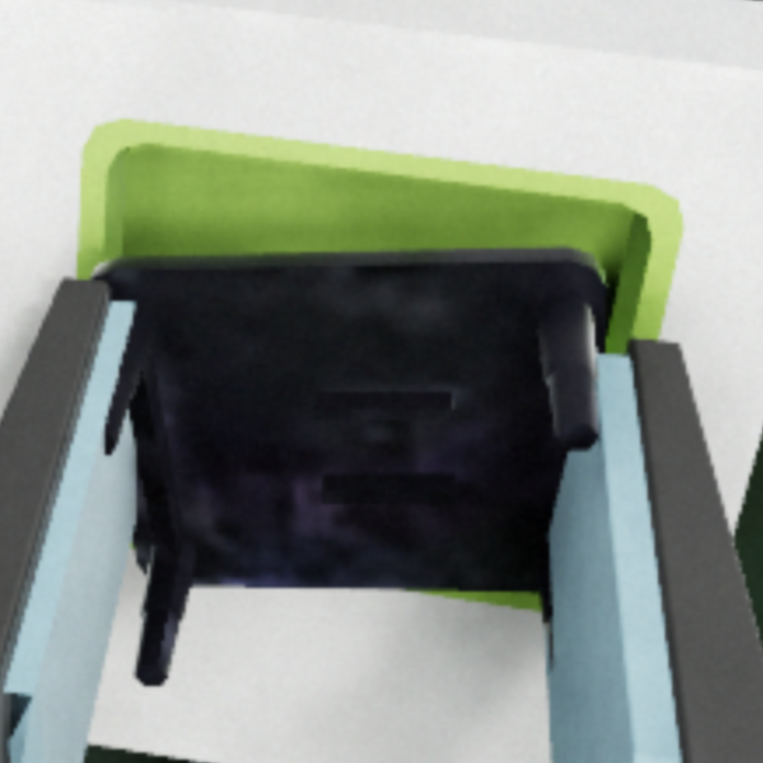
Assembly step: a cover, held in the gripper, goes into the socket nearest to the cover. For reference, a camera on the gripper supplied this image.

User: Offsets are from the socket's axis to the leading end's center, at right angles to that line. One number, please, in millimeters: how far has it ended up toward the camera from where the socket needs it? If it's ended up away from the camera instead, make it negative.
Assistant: -1 mm
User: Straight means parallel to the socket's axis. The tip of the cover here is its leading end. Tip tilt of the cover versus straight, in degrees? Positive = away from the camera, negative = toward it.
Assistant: -8°
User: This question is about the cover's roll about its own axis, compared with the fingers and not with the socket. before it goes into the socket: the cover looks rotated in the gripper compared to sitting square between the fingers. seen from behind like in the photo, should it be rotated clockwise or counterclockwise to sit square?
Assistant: clockwise
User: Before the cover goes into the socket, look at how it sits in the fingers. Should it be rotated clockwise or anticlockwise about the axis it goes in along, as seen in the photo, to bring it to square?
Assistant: It should be rotated clockwise.
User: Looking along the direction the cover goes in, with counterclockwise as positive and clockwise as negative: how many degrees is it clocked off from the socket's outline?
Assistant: 10°
